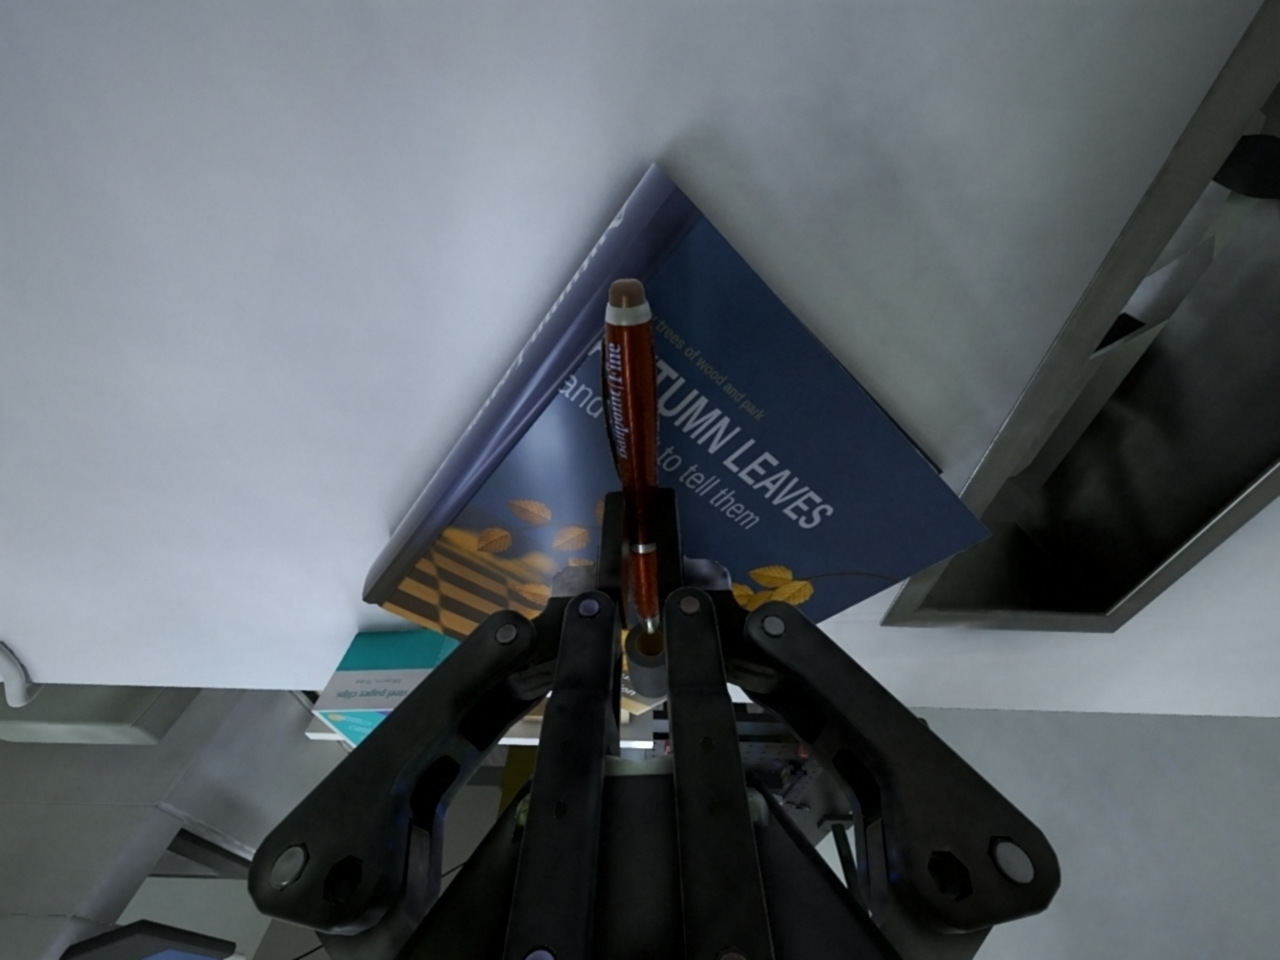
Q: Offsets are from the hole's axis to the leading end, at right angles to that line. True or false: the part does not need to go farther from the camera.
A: True
